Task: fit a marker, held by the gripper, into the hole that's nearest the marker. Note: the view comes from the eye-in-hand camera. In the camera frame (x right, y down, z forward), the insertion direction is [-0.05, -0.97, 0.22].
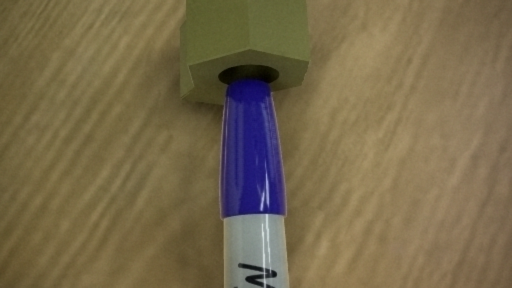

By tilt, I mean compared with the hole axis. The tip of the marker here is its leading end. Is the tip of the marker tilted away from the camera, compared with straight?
Yes

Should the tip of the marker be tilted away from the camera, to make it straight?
No

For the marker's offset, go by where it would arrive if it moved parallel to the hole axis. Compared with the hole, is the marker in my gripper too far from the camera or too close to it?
It's too far from the camera.

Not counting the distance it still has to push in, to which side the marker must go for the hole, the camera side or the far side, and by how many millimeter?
To the camera side, 4.2 mm.

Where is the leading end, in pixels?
[248, 88]

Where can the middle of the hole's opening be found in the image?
[248, 76]

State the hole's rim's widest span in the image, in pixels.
61

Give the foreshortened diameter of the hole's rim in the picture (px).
22

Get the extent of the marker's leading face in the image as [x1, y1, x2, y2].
[225, 79, 270, 97]

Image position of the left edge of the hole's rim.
[217, 77]

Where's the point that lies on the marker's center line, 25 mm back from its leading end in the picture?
[251, 158]

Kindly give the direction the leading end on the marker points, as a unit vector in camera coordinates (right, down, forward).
[-0.04, -0.96, 0.28]

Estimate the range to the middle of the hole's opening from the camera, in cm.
16.2 cm

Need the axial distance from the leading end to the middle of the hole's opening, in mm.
2.8

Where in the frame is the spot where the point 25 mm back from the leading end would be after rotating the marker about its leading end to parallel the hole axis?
[251, 159]

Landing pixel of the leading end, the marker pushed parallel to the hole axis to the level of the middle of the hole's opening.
[247, 80]
